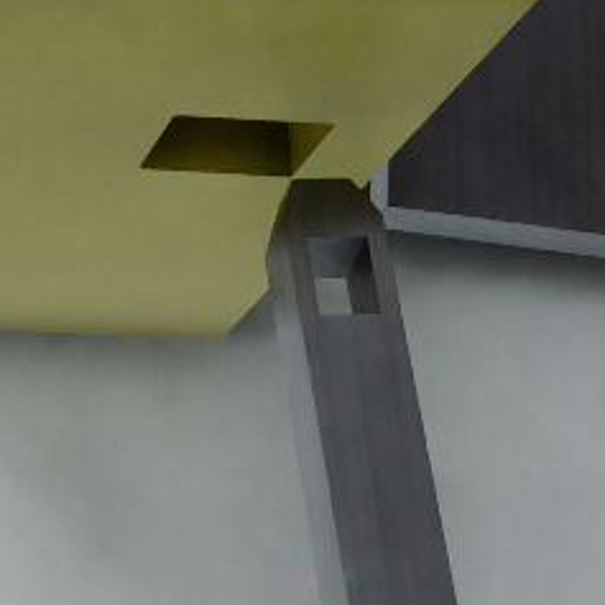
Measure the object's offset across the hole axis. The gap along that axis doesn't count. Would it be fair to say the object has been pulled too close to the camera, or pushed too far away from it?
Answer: pulled

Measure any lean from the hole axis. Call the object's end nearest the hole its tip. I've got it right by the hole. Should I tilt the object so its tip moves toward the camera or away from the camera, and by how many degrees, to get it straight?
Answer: Tip toward the camera, 6°

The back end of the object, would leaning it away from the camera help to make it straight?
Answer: Yes

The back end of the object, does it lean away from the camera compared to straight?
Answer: No

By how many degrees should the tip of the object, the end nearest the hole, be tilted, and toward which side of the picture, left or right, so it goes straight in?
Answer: 5° to the right

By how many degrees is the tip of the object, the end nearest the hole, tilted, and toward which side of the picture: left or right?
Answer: 5° to the left

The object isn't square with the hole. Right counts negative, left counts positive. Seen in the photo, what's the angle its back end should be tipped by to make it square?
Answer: 5°

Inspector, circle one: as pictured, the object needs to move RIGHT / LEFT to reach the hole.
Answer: Left

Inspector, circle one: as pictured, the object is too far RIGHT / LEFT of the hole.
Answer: Right

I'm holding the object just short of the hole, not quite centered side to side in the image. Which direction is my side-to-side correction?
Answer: Leftward.
